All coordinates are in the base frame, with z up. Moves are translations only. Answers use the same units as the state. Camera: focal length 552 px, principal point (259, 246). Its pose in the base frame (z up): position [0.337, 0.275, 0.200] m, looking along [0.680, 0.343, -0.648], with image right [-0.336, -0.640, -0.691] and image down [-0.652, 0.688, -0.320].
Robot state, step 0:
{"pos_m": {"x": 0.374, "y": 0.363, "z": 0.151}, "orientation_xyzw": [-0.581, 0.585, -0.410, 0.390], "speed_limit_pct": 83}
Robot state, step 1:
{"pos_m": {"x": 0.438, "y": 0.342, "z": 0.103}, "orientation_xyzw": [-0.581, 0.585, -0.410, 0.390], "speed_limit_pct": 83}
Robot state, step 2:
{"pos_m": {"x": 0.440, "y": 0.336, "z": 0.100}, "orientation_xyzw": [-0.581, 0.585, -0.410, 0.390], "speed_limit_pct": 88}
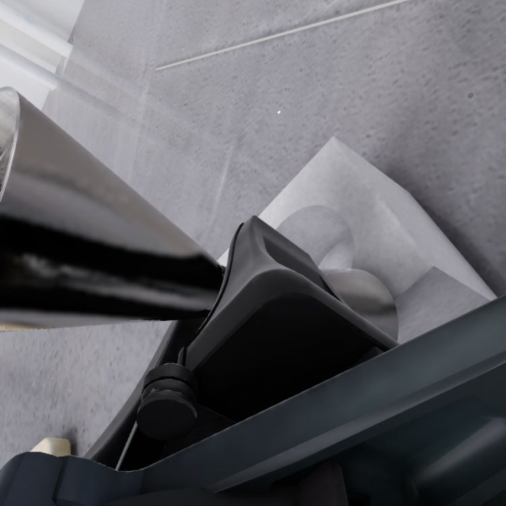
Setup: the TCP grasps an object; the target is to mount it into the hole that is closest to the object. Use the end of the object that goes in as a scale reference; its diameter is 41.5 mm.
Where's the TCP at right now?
{"x": 0.440, "y": 0.336, "z": 0.100}
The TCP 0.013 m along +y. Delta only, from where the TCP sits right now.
{"x": 0.000, "y": 0.013, "z": 0.000}
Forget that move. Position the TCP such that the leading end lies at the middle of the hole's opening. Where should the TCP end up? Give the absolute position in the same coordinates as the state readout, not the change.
{"x": 0.474, "y": 0.336, "z": 0.097}
